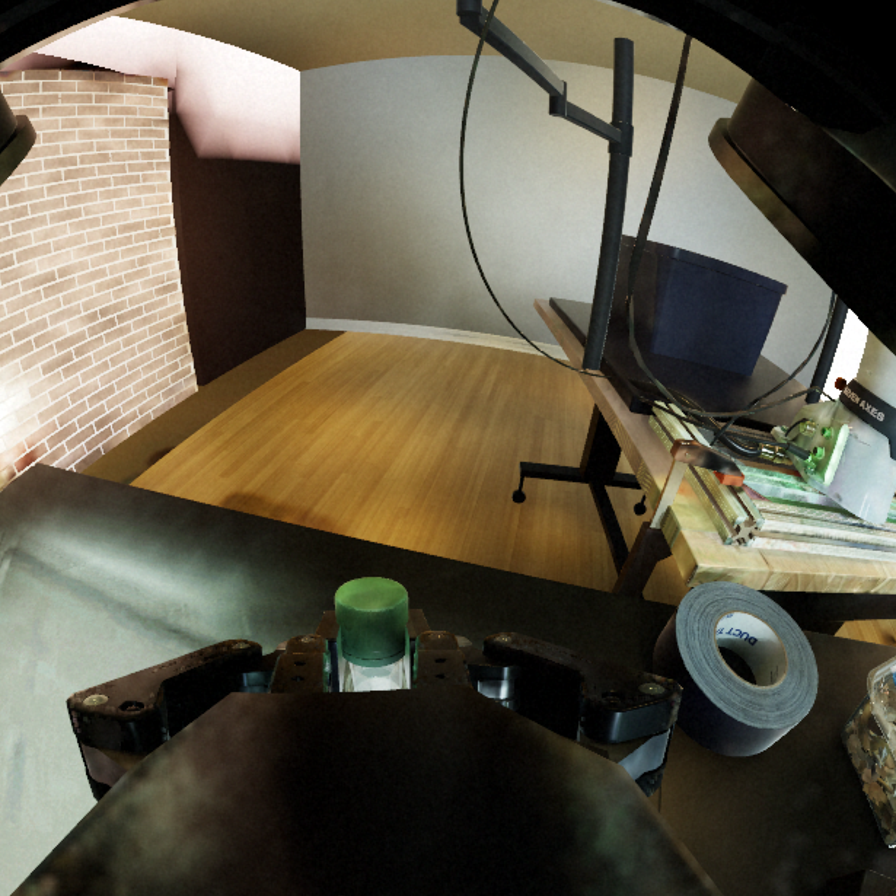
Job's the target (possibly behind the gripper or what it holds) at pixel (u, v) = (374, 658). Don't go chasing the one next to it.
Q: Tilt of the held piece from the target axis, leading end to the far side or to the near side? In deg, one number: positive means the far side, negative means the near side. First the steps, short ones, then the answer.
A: If it were straight, the held piece would be seen about 35° from end-on
It's seen about 54° from end-on
Its top leans 54 - 35 = 19° to the far side, so its leading end points to the near side
So: -19
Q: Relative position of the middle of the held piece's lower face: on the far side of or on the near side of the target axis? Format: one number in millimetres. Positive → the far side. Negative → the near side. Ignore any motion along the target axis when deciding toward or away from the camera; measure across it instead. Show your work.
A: Leading end at (373, 647), target at (374, 658)
Gap along the axis ≈ 5.5 mm
Pushed straight on, it lands at (374, 655)
Its miss has a component of 3.5 px to the far side
Scale that way ≈ 2.22 px/mm
Offset = 3.5 / 2.22 = 1.6 mm
So: +1.6
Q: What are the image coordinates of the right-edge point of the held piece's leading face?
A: (407, 645)
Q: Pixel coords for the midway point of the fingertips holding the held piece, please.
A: (373, 635)
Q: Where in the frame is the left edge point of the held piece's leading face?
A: (339, 648)
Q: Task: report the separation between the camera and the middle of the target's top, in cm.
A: 17.0 cm
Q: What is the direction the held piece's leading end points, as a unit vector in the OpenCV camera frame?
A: [0.01, 0.94, 0.35]
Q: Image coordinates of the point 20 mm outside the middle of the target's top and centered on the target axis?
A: (372, 626)
